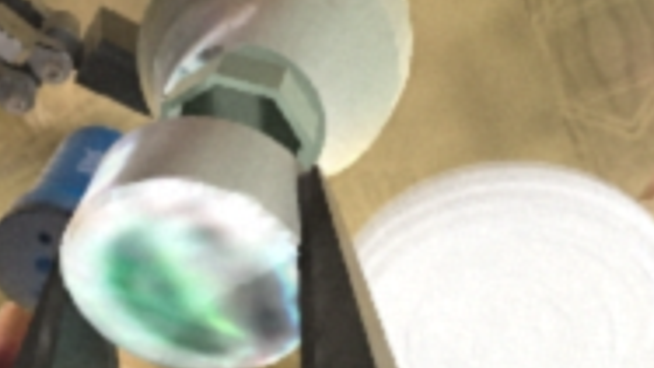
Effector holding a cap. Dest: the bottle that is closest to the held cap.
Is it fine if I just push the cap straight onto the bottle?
Not yet. Tilt the cap's rear end 4° left and 9° towards the camera, pivoting on its leading end. Then slide it straight on.
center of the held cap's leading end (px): (208, 214)
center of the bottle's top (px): (230, 154)
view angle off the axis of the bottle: 26°
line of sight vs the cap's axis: 40°
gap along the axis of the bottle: 19.4 mm
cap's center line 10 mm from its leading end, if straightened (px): (193, 256)
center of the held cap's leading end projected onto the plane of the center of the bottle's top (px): (231, 152)
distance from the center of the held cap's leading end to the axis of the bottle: 0.4 mm
